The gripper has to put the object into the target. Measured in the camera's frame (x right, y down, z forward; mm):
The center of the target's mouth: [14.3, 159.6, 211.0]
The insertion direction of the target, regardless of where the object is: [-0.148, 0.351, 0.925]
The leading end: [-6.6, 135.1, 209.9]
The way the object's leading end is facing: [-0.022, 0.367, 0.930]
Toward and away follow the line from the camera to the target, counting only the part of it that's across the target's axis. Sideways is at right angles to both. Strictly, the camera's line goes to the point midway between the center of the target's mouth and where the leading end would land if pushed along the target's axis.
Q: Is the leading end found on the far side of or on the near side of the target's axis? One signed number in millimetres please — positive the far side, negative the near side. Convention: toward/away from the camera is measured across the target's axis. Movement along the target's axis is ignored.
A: -30.9
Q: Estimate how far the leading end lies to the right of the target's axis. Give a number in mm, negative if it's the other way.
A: -6.4
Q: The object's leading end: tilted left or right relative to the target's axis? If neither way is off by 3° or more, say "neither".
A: Right
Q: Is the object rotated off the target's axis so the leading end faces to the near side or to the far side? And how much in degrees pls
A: 5° to the far side
